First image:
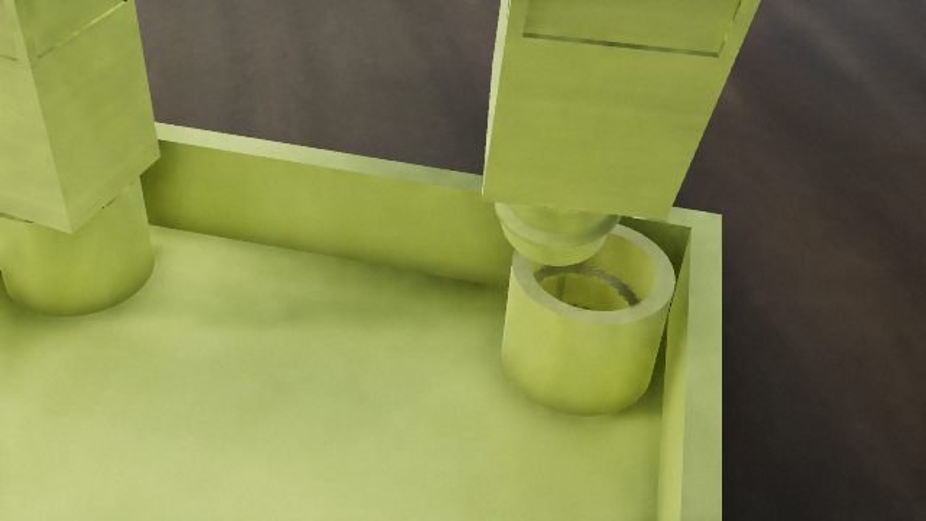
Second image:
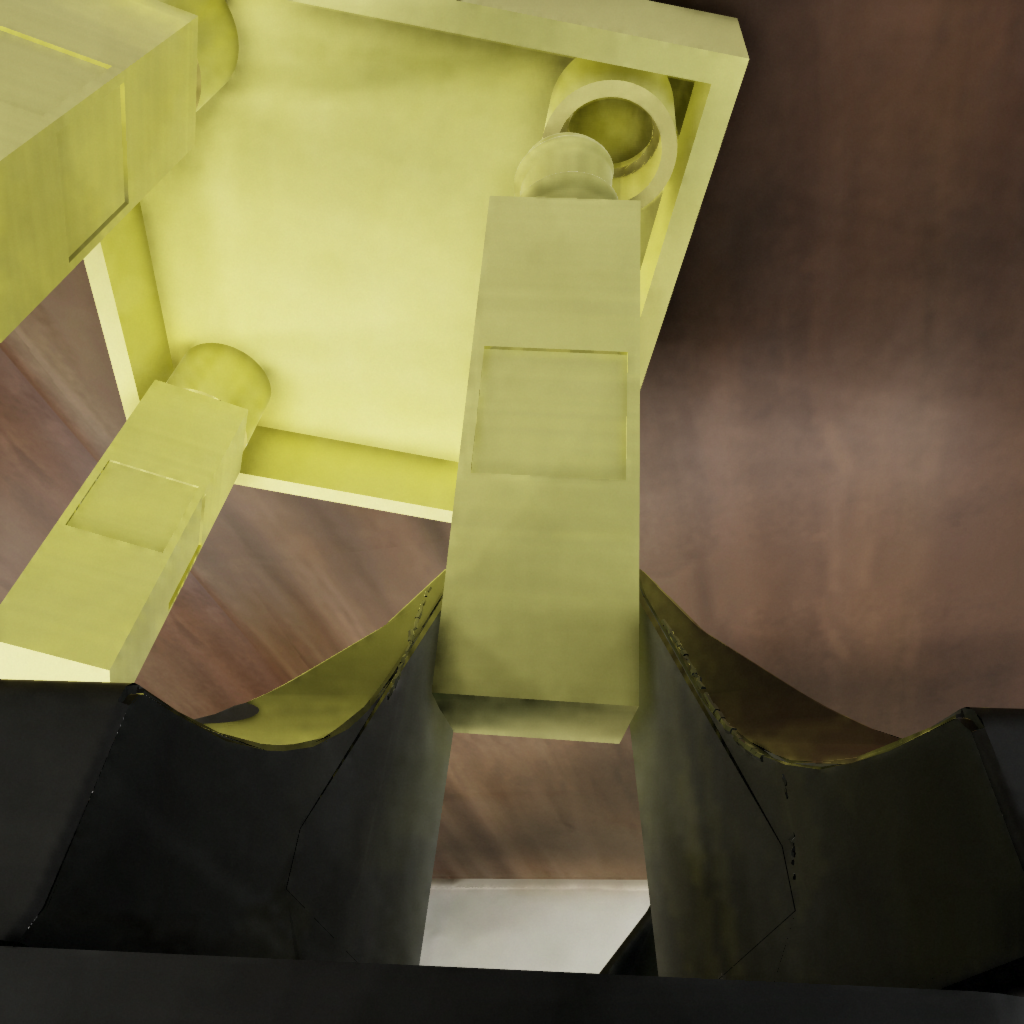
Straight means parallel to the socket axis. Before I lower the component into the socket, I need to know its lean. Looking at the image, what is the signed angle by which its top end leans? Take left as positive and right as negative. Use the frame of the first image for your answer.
-4°

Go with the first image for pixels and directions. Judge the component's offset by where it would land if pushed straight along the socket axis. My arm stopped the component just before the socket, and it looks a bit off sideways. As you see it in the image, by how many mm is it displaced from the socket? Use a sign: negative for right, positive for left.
+8.8 mm

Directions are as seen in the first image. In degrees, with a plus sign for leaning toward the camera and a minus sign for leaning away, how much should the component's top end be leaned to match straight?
-18°
